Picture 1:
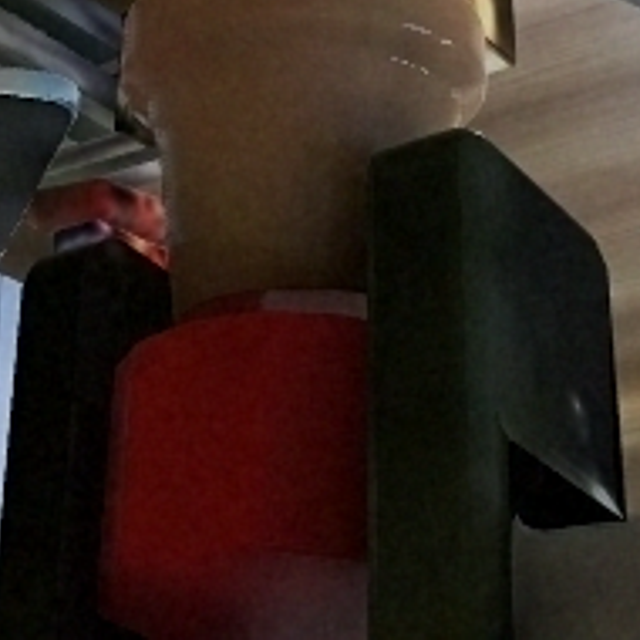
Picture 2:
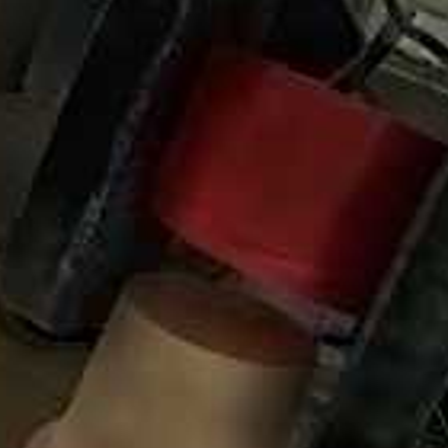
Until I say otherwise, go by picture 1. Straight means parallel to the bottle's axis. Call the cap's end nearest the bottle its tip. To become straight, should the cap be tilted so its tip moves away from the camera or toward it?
It should be tilted so its tip moves toward the camera.
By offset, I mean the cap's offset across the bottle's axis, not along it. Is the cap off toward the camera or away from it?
toward
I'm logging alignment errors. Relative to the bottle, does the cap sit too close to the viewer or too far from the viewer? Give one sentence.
It sits too close to the viewer.
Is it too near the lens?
Yes
